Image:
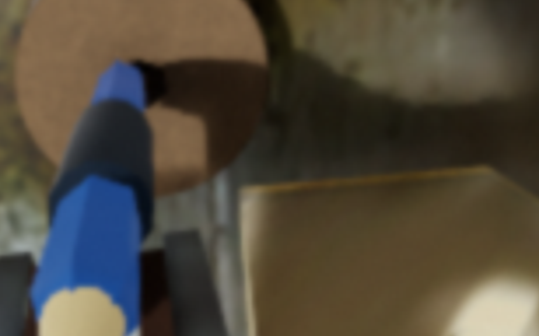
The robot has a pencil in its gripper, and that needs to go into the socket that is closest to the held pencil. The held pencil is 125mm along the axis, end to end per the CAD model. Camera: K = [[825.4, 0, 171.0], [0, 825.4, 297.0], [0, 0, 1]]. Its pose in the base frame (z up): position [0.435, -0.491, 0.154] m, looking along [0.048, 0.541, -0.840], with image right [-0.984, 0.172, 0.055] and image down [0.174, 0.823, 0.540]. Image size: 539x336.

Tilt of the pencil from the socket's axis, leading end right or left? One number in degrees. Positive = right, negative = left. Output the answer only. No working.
1
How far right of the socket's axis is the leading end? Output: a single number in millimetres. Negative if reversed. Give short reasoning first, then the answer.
Leading end at x=122, y=84, socket at x=143, y=84
Gap along the axis ≈ 2.8 mm
Pushed straight in, it lands at x=122, y=80
Its miss has a component of 20.8 px left
Scale that way ≈ 4.96 px/mm
Offset = 20.8 / 4.96 = 4.2 mm
So: -4.2
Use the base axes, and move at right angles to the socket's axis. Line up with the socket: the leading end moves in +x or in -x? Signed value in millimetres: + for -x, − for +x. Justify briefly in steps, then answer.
Move right ≈ 4.2 mm, along [-0.99, 0.15, 0.00]
Move away from the camera ≈ 1.1 mm, along [0.15, 0.99, 0.00]
x: 4.2 × -0.99 + 1.1 × 0.15 = -4.0 mm
So: 4.0
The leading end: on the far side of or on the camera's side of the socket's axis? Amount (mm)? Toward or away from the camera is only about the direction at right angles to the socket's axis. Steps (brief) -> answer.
Leading end at x=122, y=84, socket at x=143, y=84
Gap along the axis ≈ 2.8 mm
Pushed straight in, it lands at x=122, y=80
Its miss has a component of 5.3 px towards the camera
Scale that way ≈ 4.87 px/mm
Offset = 5.3 / 4.87 = 1.1 mm
So: Camera's side, 1.1 mm
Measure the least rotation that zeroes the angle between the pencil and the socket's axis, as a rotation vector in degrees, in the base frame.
[-9, 0, 0]
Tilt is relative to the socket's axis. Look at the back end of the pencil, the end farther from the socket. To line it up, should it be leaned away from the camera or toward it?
Away
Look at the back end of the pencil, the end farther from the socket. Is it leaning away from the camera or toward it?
Toward it
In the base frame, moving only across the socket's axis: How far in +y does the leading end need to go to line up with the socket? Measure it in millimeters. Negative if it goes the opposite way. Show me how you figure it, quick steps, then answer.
Move right ≈ 4.2 mm, along [-0.99, 0.15, 0.00]
Move away from the camera ≈ 1.1 mm, along [0.15, 0.99, 0.00]
y: 4.2 × 0.15 + 1.1 × 0.99 = 1.7 mm
So: 1.7
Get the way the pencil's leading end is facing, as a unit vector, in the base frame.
[0.00, 0.15, -0.99]
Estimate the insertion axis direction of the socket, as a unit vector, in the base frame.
[0.00, 0.00, -1.00]
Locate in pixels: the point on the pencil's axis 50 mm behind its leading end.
x=111, y=146
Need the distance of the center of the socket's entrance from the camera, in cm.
17.3 cm
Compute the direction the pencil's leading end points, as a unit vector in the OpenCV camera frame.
[-0.03, -0.41, 0.91]
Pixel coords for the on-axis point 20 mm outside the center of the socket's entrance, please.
x=145, y=120
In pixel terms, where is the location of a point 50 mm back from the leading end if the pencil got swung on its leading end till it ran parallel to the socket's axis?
x=123, y=194
